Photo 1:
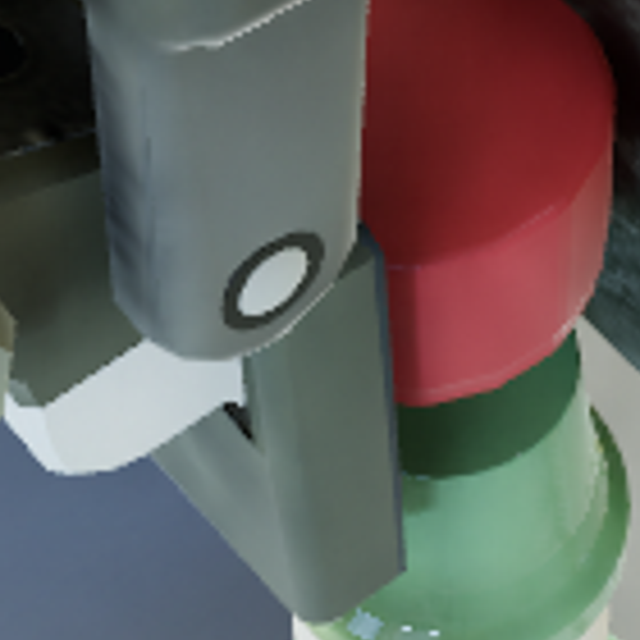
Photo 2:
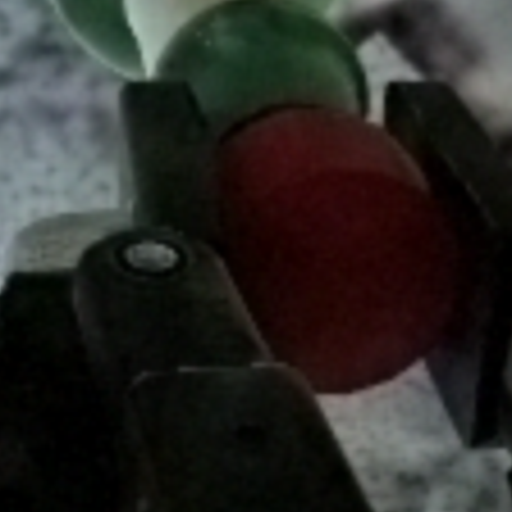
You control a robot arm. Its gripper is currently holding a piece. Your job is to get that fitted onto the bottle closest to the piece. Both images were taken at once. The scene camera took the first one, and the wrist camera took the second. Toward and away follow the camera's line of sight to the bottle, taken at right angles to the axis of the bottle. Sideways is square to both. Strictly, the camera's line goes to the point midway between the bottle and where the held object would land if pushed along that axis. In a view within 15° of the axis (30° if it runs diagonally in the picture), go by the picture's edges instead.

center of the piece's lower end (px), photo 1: [412, 241]
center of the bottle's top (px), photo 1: [440, 358]
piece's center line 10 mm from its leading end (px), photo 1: [404, 141]
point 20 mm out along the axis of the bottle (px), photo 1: [431, 173]
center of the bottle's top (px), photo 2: [288, 177]
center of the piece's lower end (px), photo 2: [305, 212]
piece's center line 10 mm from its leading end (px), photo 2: [324, 261]
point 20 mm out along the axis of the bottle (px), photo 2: [324, 271]
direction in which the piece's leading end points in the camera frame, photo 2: [0.00, -0.32, 0.95]
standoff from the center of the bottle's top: 0.011 m
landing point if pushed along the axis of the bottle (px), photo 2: [285, 162]
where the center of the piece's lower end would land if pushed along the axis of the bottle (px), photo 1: [418, 343]
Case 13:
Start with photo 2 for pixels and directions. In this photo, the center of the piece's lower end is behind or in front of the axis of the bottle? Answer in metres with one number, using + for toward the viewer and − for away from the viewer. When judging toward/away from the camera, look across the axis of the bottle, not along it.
0.002
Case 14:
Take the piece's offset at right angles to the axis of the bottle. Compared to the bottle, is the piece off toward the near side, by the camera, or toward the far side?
Toward the near side, 2 mm.
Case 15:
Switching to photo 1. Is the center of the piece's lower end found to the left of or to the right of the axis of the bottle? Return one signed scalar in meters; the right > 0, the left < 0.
-0.001
